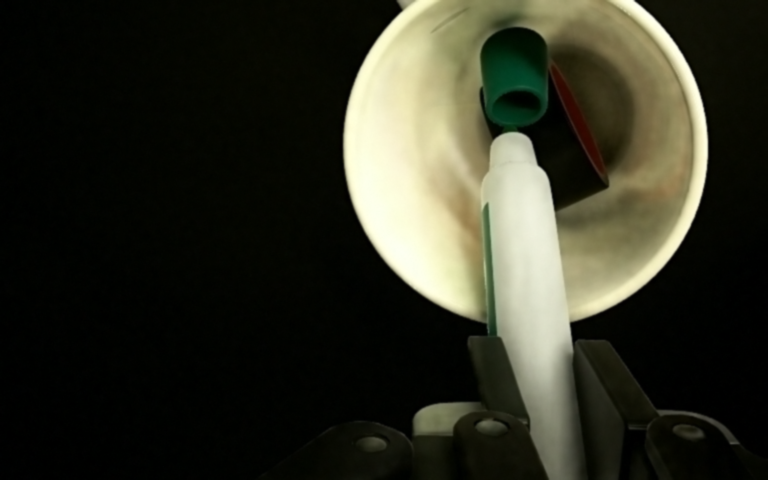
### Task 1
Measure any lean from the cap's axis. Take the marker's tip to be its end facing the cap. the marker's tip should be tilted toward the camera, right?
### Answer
yes
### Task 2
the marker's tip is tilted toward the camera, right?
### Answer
no
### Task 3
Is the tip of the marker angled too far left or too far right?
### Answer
Too far left
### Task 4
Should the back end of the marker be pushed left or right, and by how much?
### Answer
Left, 3°
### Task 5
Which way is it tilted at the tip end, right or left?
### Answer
left
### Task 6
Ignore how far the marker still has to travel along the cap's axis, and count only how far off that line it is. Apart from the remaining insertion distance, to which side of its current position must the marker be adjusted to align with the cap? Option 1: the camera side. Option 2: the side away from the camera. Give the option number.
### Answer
1
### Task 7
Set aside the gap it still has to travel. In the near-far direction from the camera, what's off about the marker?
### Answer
It's too far from the camera.
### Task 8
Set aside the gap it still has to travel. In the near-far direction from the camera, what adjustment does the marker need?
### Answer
Move it nearer the camera.
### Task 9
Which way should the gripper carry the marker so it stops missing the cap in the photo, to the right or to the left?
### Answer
It should carry it to the right.
